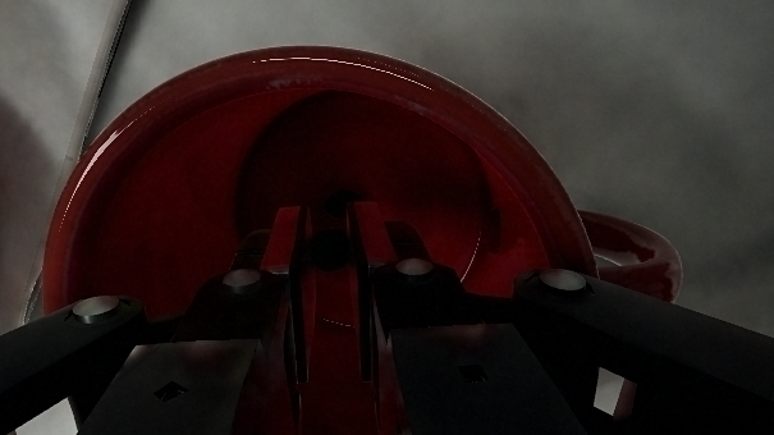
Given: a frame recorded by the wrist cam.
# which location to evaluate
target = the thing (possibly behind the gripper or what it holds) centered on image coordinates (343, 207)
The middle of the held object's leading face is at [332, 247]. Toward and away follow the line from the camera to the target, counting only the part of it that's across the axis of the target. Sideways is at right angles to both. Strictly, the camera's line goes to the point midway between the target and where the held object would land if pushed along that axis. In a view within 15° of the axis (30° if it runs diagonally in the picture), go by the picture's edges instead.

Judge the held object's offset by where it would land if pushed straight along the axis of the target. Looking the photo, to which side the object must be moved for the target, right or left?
Left

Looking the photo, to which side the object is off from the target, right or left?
Right

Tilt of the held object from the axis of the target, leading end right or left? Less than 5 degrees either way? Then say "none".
none

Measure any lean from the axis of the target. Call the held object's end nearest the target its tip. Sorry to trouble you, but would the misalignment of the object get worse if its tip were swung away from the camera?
Yes

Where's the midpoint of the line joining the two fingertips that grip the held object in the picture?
[331, 251]

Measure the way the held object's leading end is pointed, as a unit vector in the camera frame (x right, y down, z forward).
[0.05, -0.18, 0.98]

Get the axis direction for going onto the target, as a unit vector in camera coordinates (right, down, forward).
[0.14, -0.34, 0.93]

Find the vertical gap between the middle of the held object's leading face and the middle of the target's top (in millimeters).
34.4 mm

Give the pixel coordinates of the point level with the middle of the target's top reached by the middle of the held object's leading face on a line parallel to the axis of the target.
[351, 208]

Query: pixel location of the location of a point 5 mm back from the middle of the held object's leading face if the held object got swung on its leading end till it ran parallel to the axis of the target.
[328, 254]
